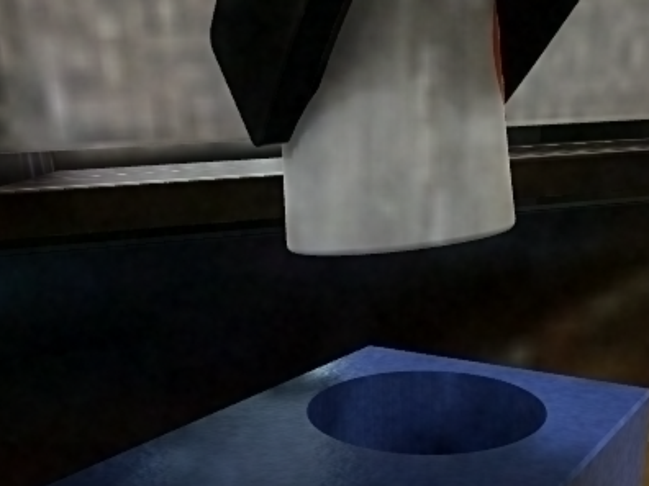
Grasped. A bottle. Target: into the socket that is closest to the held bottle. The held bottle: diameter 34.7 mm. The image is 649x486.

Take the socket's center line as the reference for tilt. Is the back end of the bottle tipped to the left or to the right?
left
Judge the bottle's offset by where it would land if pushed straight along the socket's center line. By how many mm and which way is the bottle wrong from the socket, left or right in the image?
4.0 mm left
